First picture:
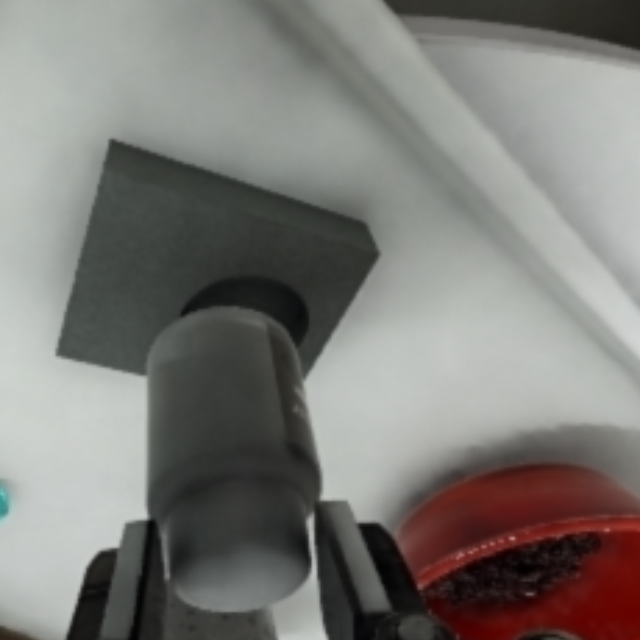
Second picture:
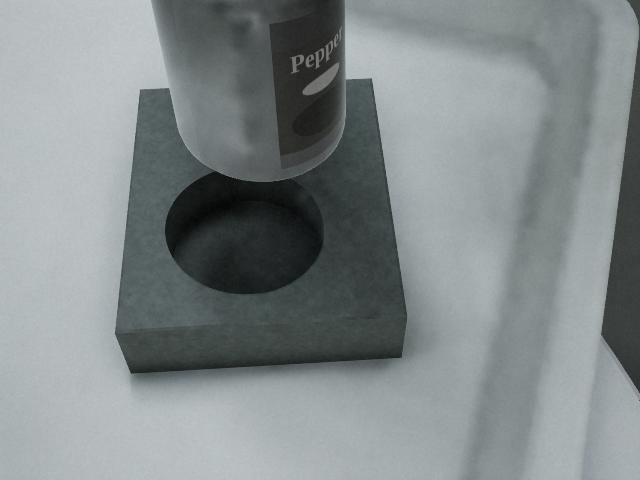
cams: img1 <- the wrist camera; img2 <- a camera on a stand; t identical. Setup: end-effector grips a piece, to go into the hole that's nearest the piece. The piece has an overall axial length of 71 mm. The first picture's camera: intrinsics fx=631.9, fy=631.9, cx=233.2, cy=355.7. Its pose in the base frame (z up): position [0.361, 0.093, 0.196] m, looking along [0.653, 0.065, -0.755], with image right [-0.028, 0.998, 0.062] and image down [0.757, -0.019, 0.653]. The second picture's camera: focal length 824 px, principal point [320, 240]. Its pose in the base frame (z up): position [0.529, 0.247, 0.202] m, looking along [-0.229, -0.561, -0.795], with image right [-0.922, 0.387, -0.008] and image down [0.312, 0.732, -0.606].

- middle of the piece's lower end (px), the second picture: [261, 121]
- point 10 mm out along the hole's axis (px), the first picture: [245, 346]
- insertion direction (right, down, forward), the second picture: [0.01, 0.61, 0.80]
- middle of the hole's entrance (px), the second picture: [245, 226]
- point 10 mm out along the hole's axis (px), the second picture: [242, 203]
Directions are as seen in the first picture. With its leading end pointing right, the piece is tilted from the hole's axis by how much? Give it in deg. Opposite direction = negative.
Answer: -1
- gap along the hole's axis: 27.8 mm
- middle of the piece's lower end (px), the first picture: [221, 359]
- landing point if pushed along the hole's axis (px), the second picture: [267, 192]
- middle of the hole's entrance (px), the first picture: [243, 327]
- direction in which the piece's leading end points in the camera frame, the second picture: [0.00, 0.60, 0.80]
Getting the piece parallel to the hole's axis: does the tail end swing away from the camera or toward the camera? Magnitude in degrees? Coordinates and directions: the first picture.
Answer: 0 degrees
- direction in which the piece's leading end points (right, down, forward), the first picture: [-0.08, -0.65, 0.75]
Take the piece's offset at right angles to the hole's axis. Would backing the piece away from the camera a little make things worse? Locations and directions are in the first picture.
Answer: No
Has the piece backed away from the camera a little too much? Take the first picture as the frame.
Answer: No
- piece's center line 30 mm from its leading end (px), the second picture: [253, 26]
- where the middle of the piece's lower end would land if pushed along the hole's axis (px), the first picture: [217, 304]
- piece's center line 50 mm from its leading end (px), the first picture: [234, 497]
